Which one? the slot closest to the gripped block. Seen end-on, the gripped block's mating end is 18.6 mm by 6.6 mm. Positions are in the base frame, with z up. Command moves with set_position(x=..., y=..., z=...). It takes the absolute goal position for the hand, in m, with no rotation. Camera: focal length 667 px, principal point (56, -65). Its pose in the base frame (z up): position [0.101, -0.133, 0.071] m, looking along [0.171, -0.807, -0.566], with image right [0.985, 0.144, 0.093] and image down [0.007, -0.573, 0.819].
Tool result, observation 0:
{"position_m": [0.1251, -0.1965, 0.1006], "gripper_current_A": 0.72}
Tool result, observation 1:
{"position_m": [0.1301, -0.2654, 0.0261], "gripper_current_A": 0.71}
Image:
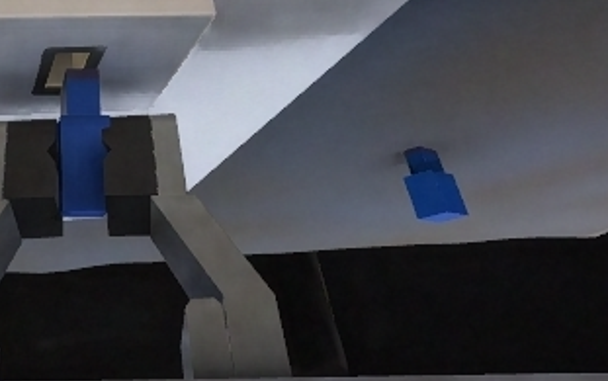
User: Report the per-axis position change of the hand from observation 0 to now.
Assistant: [0.0050, -0.0689, -0.0745]
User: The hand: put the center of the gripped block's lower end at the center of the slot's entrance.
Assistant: set_position(x=0.1275, y=-0.2636, z=0.0245)
